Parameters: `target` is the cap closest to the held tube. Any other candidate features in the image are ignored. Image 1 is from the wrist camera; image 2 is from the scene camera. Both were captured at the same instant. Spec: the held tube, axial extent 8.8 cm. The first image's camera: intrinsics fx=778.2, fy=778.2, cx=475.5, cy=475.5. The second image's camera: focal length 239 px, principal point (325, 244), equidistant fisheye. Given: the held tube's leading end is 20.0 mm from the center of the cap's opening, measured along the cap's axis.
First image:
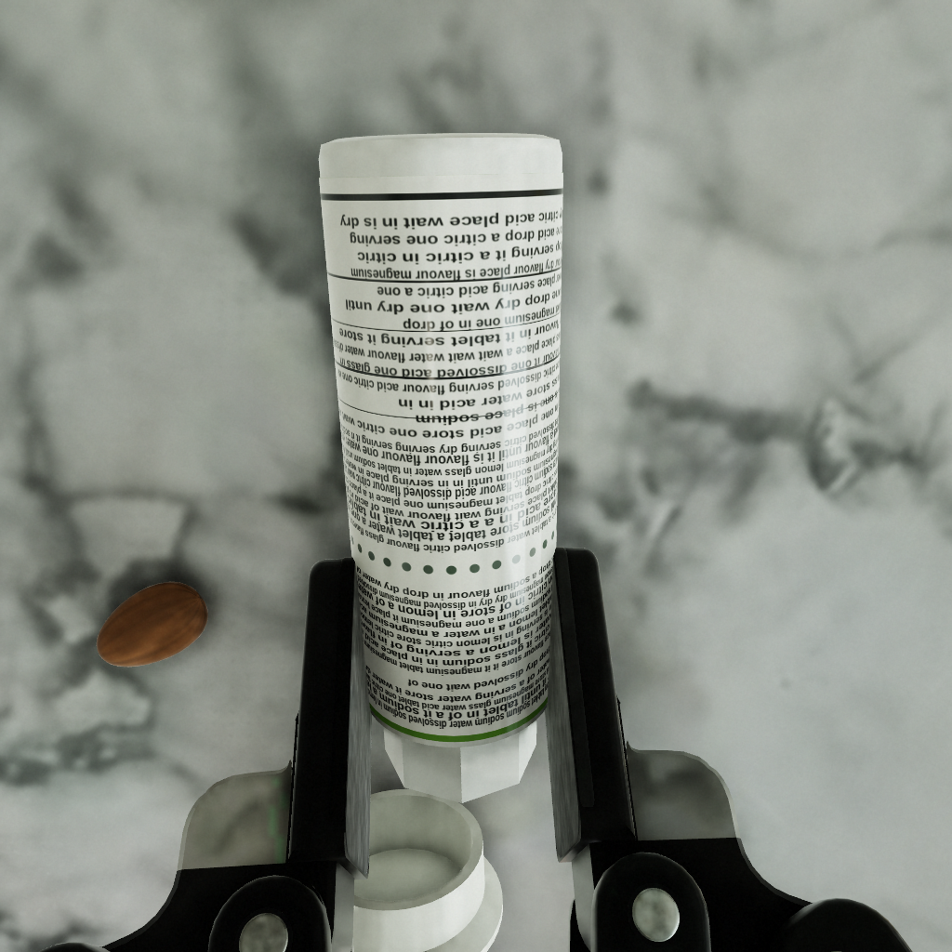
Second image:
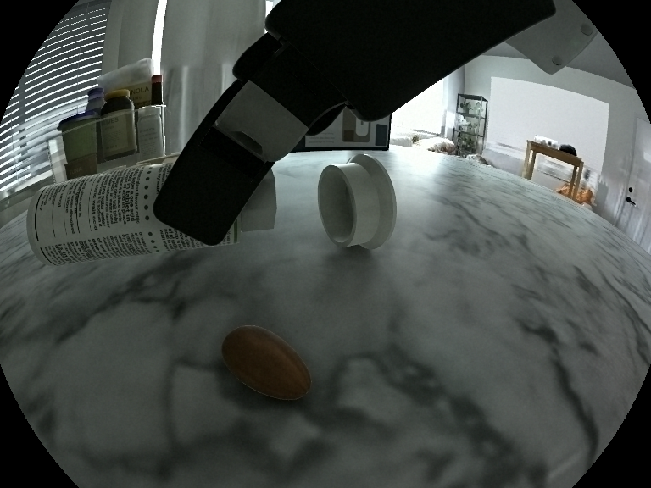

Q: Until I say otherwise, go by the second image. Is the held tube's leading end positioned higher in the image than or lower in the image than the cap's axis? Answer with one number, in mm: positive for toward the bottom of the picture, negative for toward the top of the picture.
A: -7
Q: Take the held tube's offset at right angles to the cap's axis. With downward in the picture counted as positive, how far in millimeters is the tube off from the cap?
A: -7 mm
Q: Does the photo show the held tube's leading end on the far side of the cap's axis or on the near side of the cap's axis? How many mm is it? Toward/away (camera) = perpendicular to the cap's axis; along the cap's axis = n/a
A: 9 mm to the far side
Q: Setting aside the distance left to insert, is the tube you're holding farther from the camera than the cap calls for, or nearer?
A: Farther
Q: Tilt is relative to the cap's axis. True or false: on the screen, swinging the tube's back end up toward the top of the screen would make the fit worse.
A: True
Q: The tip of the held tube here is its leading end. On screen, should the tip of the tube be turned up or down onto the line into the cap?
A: up
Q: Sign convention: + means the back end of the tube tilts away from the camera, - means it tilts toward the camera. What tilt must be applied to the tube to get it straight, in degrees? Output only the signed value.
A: +3
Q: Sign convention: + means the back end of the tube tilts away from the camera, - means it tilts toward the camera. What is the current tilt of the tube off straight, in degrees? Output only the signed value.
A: -3
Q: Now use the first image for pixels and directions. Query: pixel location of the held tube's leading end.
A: (460, 747)
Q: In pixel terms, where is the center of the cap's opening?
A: (397, 843)
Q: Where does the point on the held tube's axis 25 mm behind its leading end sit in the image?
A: (456, 609)
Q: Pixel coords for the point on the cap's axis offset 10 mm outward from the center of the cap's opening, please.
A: (395, 791)
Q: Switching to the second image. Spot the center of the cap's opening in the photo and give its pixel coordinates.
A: (334, 206)
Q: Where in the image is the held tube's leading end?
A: (268, 197)
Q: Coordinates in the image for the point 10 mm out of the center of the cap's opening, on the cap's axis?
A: (306, 211)
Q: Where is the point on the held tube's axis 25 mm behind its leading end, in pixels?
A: (196, 202)
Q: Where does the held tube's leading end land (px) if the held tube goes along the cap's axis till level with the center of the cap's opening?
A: (320, 189)
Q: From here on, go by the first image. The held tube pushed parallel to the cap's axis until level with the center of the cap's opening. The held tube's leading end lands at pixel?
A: (463, 854)
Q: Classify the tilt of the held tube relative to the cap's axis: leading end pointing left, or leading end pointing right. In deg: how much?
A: 1° right
